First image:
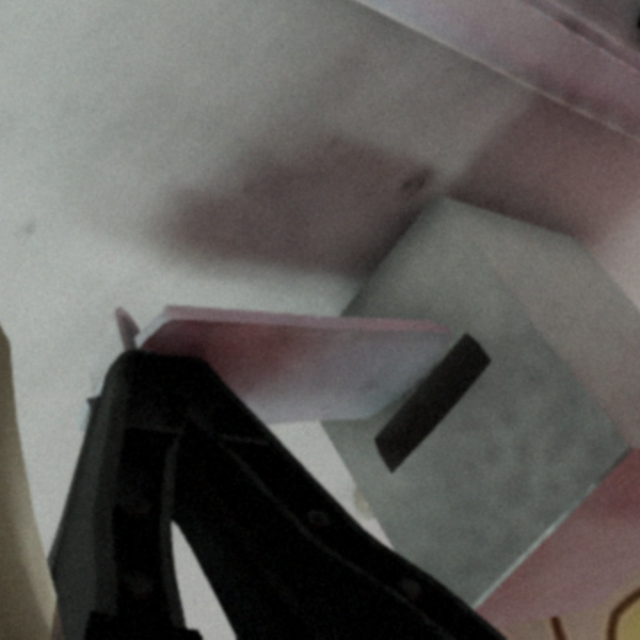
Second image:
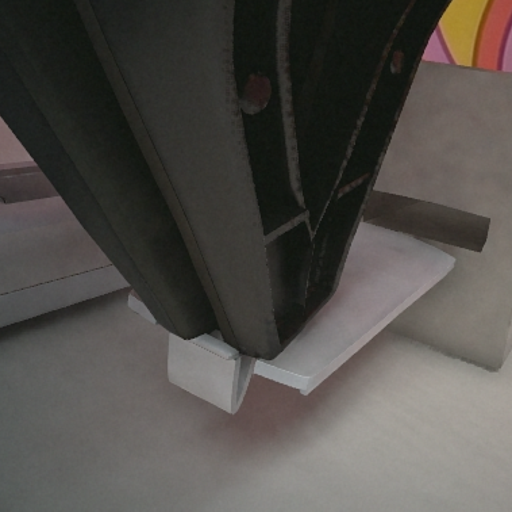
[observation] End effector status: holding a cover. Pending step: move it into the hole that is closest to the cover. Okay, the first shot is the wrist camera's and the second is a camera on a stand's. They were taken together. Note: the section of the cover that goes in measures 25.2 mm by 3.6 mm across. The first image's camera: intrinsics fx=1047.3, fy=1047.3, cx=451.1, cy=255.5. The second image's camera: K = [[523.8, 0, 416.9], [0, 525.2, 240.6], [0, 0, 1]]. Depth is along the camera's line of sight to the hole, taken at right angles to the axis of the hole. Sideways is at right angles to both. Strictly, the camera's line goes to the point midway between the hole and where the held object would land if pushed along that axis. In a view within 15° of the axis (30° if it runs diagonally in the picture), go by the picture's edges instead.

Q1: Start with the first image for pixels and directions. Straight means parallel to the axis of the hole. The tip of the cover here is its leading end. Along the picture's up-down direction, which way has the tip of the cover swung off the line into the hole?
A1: Upward
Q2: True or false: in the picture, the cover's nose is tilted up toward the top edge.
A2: True
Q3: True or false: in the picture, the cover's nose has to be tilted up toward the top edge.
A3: False
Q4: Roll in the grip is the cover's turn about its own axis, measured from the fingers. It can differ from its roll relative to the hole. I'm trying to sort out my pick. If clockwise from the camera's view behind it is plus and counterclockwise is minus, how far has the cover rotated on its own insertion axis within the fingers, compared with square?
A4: 5°
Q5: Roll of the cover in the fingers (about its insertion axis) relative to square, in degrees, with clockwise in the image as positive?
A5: 5°
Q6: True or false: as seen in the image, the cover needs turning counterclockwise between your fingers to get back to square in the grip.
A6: True
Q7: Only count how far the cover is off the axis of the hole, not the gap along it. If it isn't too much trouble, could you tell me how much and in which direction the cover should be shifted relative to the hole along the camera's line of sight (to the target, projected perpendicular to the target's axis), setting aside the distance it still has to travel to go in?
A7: 2.2 mm toward the camera
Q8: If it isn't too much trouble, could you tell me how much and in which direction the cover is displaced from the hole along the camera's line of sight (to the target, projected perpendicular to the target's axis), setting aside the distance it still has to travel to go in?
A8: 2.2 mm away from the camera
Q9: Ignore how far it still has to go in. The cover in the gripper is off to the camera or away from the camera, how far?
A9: Away from the camera, 2.2 mm.
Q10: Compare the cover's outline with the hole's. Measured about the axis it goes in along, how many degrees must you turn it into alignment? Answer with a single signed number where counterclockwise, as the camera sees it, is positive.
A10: +6 degrees
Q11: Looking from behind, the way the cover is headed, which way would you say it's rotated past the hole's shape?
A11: Clockwise.
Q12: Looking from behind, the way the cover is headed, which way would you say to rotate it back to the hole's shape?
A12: Counterclockwise.
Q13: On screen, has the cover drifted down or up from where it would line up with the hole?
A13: Up
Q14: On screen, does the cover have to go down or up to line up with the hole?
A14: Down
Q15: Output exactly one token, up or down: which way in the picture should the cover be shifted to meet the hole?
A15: down
